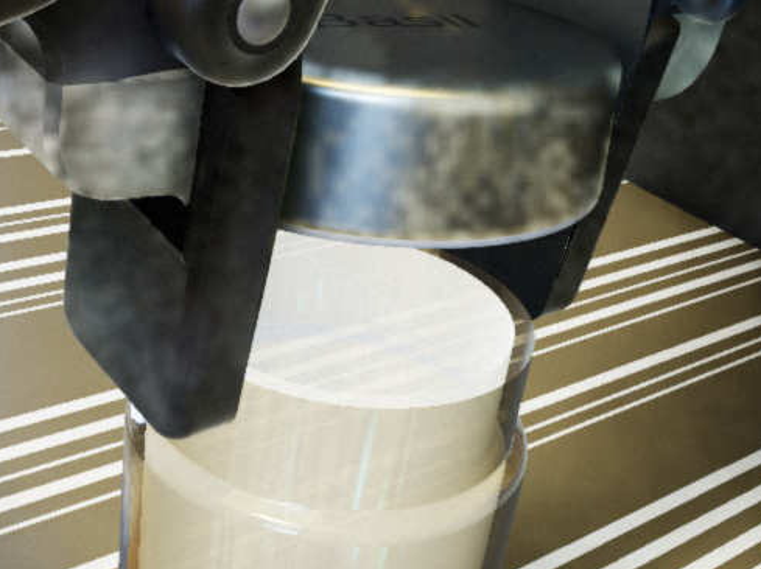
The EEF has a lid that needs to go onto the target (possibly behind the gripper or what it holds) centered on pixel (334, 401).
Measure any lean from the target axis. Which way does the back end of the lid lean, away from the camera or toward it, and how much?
Away from the camera, 3 degrees.

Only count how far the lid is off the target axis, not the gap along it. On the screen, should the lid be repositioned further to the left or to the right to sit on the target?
It should be repositioned further to the left.

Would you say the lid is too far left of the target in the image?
No

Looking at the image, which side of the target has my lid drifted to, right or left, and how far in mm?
Right, 1 mm

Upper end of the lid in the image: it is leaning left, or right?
left

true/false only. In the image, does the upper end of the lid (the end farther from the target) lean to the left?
true

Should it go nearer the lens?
Yes

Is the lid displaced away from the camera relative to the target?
Yes

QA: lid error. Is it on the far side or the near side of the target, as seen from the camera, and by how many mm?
Far side, 2 mm
